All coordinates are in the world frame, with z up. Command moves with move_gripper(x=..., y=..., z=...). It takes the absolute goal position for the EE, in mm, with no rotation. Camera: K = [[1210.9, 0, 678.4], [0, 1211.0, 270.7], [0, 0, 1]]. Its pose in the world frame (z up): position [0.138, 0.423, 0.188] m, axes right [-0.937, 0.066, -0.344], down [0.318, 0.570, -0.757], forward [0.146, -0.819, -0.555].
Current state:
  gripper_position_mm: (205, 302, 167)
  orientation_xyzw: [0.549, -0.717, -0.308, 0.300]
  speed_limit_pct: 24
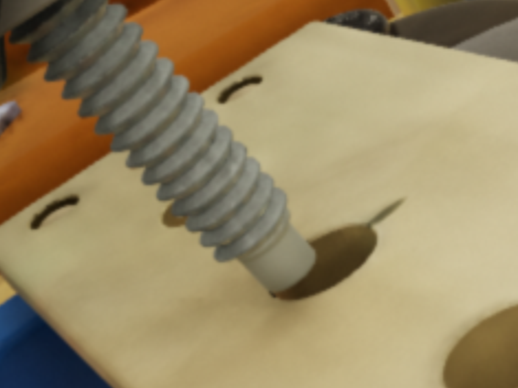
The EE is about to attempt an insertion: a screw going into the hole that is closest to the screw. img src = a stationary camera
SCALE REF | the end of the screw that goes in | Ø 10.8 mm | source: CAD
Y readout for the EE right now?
302

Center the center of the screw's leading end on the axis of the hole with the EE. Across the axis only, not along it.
move_gripper(x=203, y=298, z=167)
